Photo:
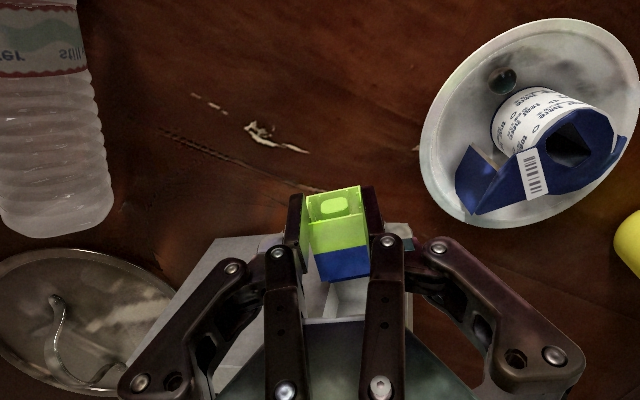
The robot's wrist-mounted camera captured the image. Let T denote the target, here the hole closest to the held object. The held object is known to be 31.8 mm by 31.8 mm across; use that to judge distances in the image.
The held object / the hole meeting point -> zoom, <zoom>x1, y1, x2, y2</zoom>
<zoom>260, 170, 450, 360</zoom>
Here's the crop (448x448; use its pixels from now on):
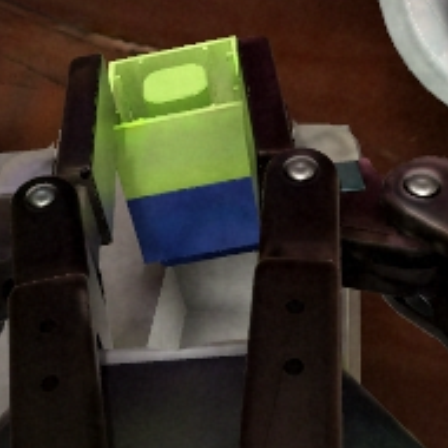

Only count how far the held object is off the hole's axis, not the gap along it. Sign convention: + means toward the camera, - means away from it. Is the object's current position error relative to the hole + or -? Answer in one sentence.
The error is -.

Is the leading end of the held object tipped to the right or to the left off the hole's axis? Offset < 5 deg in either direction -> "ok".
ok

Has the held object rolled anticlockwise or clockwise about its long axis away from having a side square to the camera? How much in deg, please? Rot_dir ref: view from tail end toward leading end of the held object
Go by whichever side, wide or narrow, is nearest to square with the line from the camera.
clockwise, 5 deg

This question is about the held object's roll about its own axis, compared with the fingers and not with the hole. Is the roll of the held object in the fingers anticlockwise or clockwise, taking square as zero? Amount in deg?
anticlockwise, 2 deg

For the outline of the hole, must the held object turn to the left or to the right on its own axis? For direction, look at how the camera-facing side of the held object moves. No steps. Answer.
left

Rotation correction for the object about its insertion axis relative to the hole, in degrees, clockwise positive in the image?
+12
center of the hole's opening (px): [225, 303]
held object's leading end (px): [209, 224]
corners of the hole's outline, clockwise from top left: [169, 256], [301, 251], [293, 361], [143, 361]
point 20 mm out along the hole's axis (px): [208, 240]
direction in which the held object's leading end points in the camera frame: [0.23, 0.86, 0.46]
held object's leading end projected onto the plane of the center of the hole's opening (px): [216, 250]
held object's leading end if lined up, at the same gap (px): [218, 277]
